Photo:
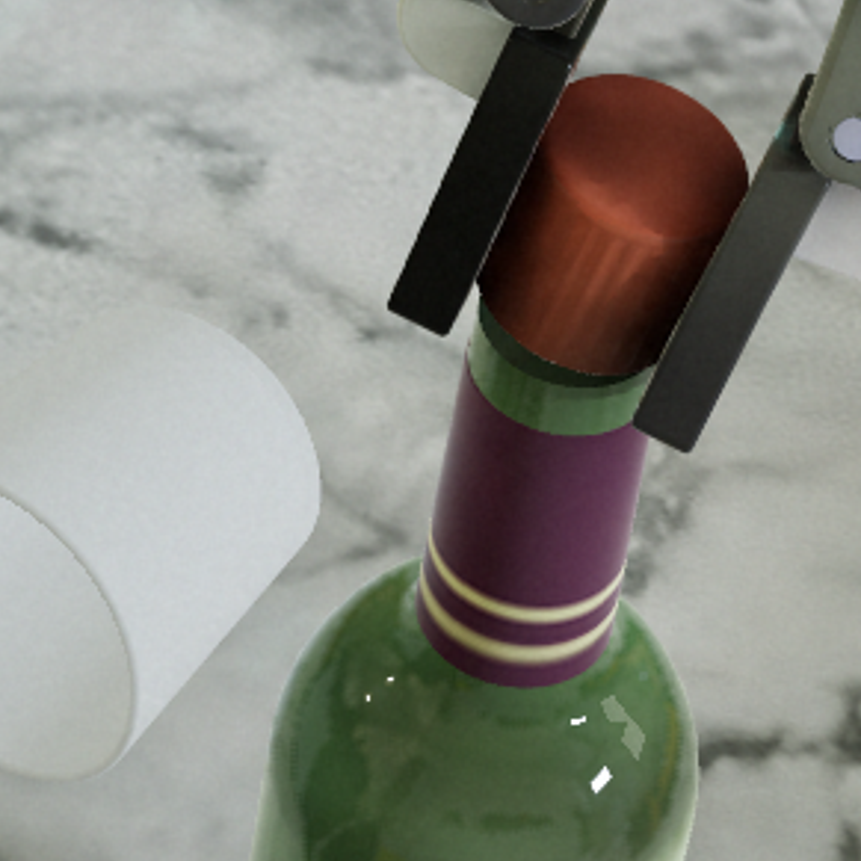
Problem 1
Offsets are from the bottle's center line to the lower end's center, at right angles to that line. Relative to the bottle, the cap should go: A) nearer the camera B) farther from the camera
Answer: B

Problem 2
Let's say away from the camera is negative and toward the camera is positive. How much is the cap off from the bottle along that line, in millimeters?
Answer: +2 mm

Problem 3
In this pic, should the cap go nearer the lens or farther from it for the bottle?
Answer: Farther

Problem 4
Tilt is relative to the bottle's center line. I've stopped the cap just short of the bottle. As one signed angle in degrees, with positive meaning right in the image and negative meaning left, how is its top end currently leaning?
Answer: 10°

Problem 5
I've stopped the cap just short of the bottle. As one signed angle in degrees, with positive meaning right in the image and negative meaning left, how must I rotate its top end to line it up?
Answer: -10°
